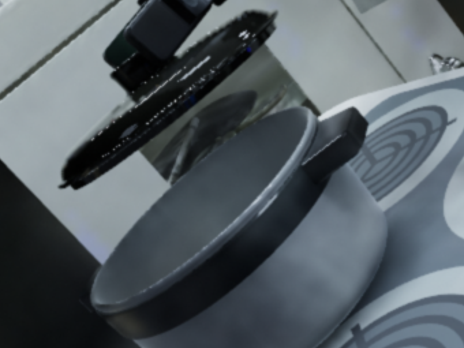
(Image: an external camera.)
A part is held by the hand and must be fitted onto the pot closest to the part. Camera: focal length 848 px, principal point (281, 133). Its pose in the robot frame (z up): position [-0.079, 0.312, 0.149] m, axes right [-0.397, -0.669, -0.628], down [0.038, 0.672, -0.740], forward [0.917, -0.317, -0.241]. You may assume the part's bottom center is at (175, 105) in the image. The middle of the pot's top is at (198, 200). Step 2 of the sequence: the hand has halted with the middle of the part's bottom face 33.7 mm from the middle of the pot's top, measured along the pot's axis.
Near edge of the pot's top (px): (222, 233)
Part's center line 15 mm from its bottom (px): (153, 79)
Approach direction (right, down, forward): [0.63, 0.74, 0.24]
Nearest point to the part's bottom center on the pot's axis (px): (145, 141)
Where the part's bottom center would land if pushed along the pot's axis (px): (224, 160)
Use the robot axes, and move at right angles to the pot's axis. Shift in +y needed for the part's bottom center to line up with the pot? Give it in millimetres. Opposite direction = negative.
+24.7
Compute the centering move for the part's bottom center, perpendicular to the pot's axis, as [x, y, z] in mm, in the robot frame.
[-18.5, 24.7, 0.0]
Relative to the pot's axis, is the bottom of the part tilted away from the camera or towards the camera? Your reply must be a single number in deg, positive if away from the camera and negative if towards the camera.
-3
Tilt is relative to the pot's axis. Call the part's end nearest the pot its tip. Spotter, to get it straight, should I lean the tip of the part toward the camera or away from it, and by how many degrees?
Away from the camera, 3°
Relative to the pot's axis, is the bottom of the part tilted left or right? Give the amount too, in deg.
2° left
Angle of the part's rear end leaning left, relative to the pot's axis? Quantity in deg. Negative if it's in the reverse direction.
-2
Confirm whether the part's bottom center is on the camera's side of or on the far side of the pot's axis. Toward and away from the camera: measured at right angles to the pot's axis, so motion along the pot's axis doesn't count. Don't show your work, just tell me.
Far side
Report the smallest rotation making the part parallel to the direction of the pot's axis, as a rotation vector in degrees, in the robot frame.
[-3, -3, 0]
